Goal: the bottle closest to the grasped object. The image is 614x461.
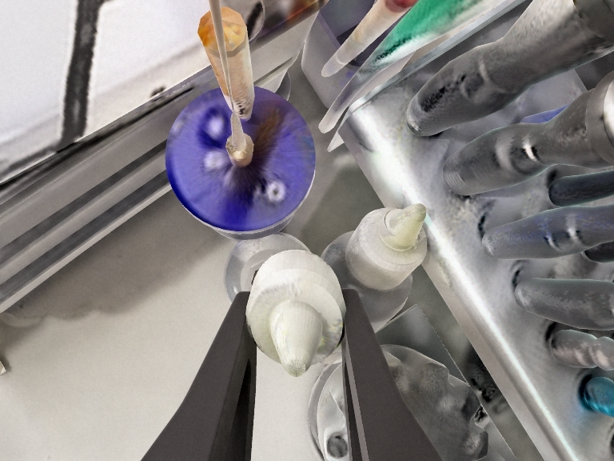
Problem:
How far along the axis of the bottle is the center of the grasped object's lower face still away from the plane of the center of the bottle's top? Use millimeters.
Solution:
Hard to tell from nearly end-on: roughly 13 to 28 mm. A look from the side would settle it.
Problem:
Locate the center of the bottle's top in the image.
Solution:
[273, 288]
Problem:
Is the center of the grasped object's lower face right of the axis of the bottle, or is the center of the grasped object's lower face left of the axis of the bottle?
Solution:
Right
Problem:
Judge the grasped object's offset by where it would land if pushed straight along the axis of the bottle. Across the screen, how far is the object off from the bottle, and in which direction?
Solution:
6 mm to the right
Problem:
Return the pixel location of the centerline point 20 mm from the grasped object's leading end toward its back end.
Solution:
[294, 321]
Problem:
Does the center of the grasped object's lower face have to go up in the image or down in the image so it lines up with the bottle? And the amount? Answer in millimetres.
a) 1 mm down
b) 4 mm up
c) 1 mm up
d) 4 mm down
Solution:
a
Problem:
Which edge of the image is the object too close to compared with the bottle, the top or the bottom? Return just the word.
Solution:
top
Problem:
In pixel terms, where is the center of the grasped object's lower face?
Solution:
[296, 291]
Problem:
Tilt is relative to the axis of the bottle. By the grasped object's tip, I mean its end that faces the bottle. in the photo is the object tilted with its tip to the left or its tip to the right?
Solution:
right
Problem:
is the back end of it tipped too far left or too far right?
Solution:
left
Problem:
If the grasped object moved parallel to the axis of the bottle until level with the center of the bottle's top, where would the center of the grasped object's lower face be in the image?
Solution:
[293, 283]
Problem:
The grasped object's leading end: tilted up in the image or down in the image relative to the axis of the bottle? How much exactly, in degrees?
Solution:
12 degrees up
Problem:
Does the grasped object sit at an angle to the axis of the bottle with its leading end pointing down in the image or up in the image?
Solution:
Up
